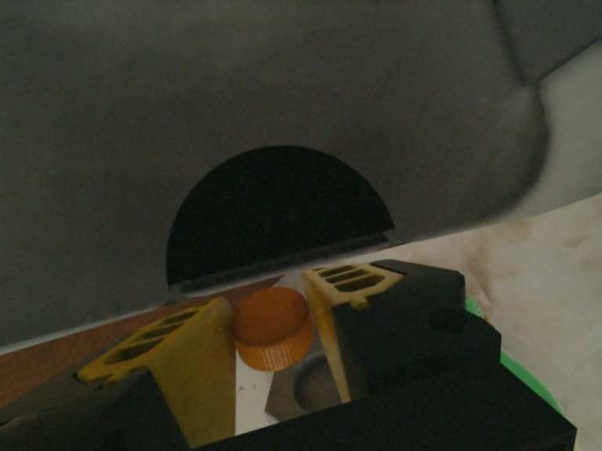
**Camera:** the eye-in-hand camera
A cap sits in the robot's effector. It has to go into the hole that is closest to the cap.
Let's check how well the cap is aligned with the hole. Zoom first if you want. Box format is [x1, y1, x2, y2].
[230, 221, 460, 451]
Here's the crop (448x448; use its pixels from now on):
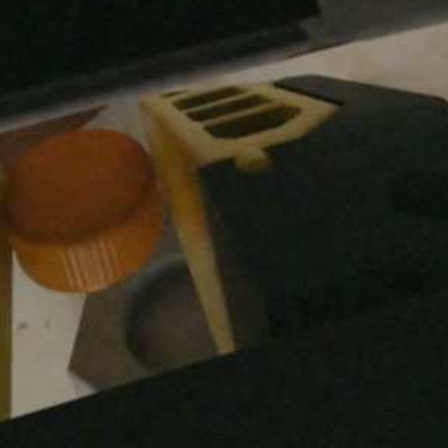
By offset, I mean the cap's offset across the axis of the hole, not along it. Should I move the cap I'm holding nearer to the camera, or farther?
I should move it farther.
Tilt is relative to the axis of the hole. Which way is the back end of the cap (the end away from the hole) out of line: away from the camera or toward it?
Toward it
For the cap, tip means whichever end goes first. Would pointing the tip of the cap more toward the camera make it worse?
No
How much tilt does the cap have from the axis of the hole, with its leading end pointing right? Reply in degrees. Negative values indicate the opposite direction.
-0.4
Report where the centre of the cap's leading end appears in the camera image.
(90, 224)
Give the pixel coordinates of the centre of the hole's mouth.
(187, 307)
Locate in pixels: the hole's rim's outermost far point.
(169, 254)
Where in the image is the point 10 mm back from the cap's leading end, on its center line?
(78, 187)
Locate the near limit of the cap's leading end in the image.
(102, 289)
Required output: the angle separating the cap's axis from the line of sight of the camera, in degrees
43.6
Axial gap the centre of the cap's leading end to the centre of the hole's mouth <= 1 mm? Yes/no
No
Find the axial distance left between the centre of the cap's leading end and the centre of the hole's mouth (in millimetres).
33
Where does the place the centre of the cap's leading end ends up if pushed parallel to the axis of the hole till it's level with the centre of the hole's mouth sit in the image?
(124, 333)
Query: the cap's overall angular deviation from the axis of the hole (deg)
2.9
